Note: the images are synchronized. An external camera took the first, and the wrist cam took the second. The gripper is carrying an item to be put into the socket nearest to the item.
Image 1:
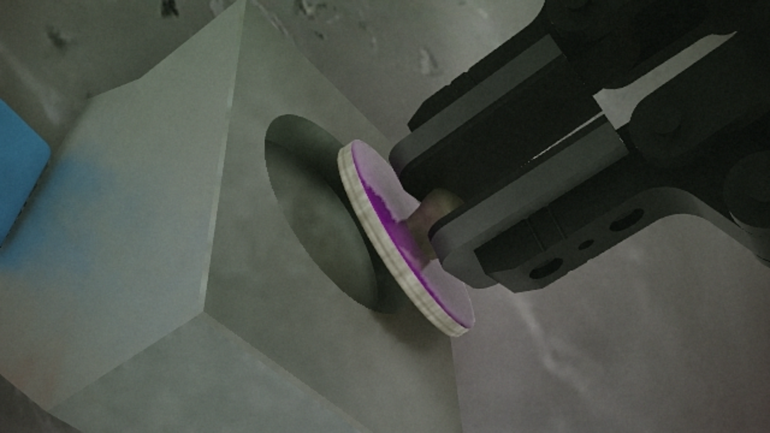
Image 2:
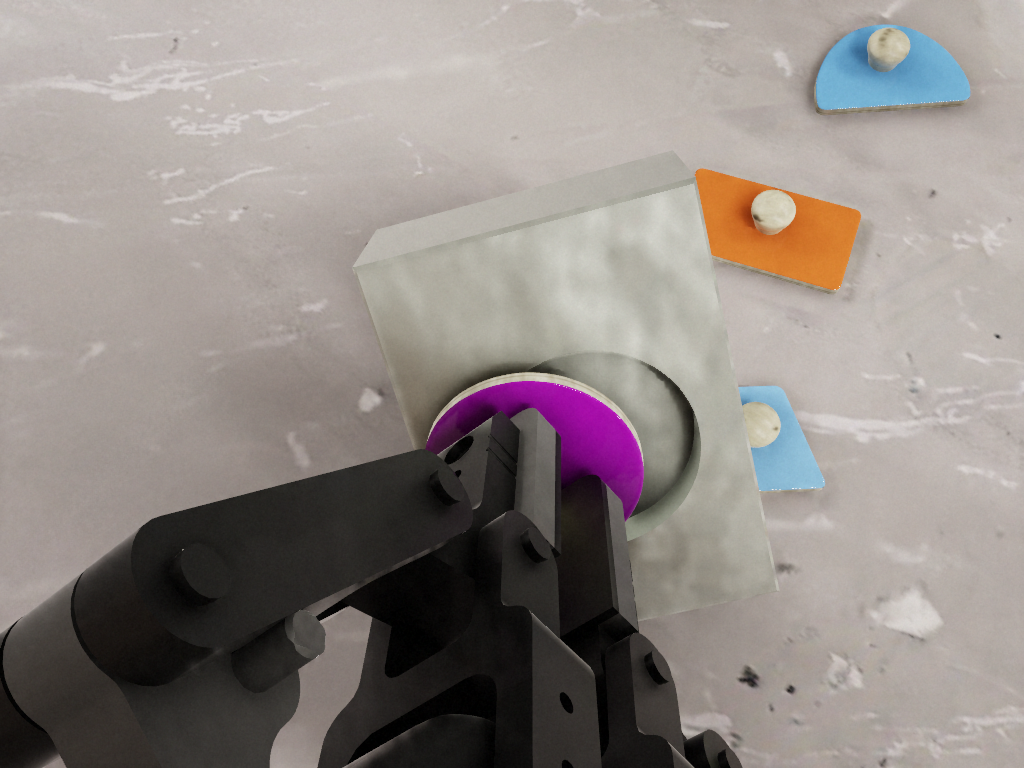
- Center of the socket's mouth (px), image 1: (343,211)
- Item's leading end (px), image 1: (400,241)
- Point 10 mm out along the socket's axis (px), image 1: (384,185)
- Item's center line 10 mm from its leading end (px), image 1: (443,214)
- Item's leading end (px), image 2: (533,464)
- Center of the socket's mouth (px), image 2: (591,453)
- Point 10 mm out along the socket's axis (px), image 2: (594,476)
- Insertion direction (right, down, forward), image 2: [0.02, -0.37, 0.93]
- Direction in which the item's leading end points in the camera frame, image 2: [0.08, -0.52, 0.85]
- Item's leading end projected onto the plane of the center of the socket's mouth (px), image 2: (533,452)
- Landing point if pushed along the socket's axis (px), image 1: (379,254)
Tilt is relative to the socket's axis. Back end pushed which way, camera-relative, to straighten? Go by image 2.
Toward the camera.
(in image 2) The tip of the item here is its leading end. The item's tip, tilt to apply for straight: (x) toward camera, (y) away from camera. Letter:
y
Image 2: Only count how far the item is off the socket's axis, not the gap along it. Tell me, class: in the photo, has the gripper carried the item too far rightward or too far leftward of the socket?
It has carried it too far leftward.
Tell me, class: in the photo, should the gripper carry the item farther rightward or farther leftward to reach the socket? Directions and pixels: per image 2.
It should carry it farther rightward.
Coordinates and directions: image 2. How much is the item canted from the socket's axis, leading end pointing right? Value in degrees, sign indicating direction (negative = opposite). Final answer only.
+4
